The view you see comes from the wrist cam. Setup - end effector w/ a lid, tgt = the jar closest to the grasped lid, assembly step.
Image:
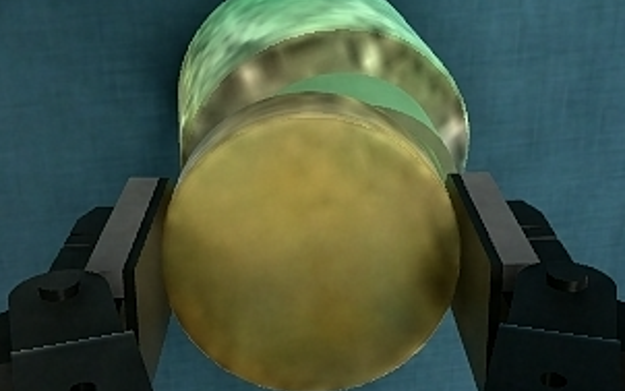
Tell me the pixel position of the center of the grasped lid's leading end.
[309, 225]
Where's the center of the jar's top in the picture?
[347, 208]
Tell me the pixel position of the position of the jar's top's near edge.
[315, 111]
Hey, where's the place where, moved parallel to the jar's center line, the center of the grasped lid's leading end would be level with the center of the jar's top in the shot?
[301, 197]
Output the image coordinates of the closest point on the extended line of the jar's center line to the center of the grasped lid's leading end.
[358, 236]
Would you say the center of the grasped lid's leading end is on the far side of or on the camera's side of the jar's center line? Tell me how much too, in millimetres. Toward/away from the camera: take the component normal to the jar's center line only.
5.6 mm to the camera's side
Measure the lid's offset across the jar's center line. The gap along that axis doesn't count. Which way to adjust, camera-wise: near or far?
Far.
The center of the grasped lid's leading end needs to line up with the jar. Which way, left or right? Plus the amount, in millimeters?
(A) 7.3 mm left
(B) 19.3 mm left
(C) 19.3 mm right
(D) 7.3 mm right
D
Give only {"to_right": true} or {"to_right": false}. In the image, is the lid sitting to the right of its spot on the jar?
{"to_right": false}
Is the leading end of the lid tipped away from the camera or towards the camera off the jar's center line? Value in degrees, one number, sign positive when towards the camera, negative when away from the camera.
-15
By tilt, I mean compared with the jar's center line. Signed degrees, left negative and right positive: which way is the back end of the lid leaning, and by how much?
-5°
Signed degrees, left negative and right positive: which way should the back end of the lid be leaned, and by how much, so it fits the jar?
+5°
